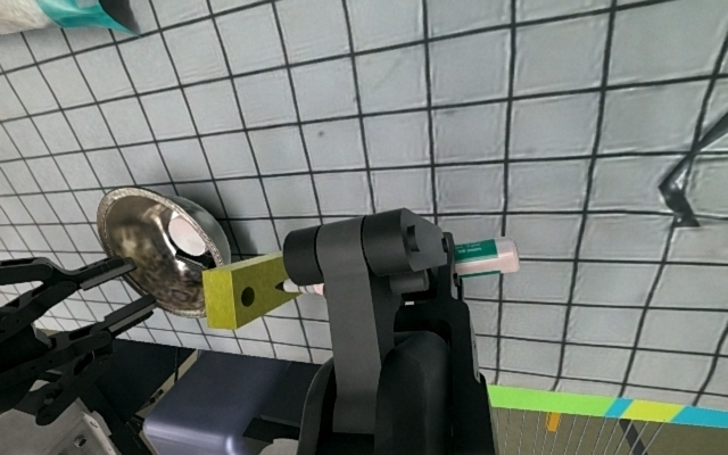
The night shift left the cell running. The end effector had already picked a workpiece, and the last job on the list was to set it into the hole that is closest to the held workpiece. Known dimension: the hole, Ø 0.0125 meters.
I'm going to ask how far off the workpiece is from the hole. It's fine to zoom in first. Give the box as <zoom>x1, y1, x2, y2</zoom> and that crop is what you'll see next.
<zoom>200, 220, 320, 340</zoom>
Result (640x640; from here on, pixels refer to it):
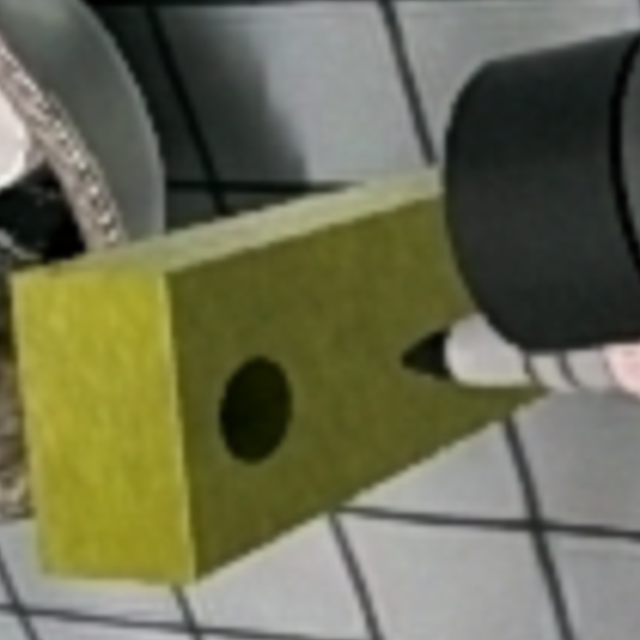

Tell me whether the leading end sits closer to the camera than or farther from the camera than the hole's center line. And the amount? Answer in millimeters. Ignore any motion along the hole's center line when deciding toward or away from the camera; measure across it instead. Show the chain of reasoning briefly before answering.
Leading end at (404, 360), hole at (256, 410)
Gap along the axis ≈ 24.4 mm
Pushed straight in, it lands at (225, 357)
Its miss has a component of 36.1 px closer to the camera
Scale that way ≈ 5.79 px/mm
Offset = 36.1 / 5.79 = 6.2 mm
=> Closer, 6.2 mm
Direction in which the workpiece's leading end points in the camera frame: [-0.93, 0.18, 0.33]
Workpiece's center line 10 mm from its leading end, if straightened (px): (481, 361)
